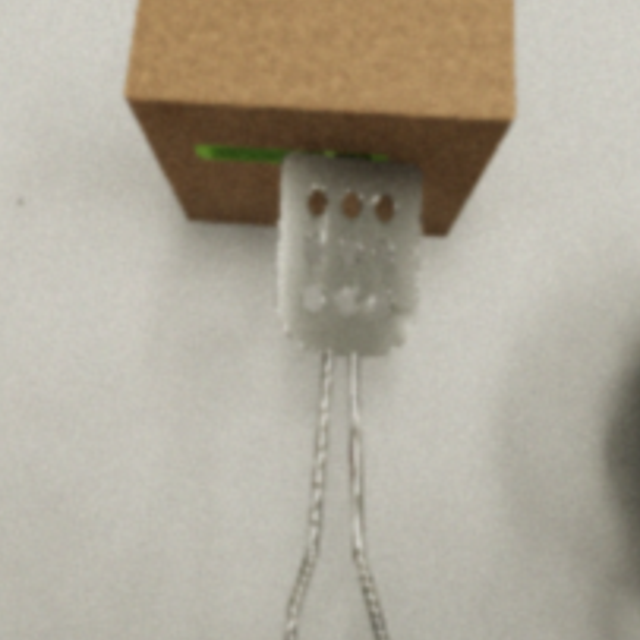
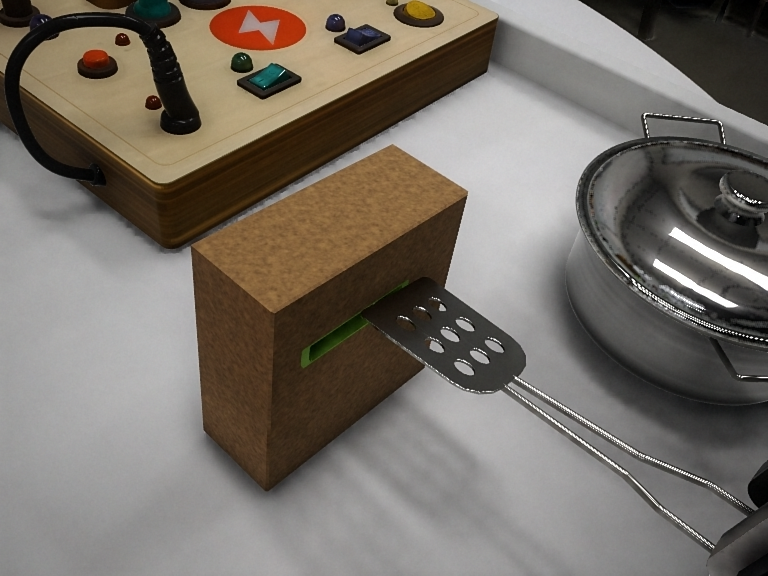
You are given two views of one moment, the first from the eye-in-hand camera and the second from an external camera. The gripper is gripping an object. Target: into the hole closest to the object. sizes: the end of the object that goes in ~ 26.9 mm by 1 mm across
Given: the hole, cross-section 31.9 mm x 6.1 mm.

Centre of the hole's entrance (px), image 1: (291, 157)
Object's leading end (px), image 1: (353, 157)
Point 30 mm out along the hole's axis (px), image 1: (279, 310)
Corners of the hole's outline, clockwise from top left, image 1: (207, 146), (375, 156), (373, 167), (211, 158)
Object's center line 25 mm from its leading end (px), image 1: (347, 286)
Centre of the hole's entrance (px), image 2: (357, 322)
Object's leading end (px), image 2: (392, 293)
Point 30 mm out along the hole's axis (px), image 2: (451, 396)
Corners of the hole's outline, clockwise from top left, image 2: (309, 346), (402, 284), (399, 301), (308, 363)
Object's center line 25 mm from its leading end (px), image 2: (470, 350)
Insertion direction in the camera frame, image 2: [-0.73, -0.54, 0.43]
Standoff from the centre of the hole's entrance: 0 mm
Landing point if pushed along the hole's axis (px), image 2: (391, 292)
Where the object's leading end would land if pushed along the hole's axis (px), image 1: (353, 155)
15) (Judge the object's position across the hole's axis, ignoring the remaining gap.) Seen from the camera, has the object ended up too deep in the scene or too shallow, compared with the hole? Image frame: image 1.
Too shallow
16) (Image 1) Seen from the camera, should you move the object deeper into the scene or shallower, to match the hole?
Deeper
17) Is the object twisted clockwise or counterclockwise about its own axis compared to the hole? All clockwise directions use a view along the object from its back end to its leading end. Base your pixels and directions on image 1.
Clockwise
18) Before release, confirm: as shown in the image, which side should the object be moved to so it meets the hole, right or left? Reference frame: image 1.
Left
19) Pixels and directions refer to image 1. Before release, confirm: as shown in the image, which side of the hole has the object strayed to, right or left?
Right
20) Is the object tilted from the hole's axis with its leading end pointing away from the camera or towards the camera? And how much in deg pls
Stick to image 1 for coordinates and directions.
0.7° away
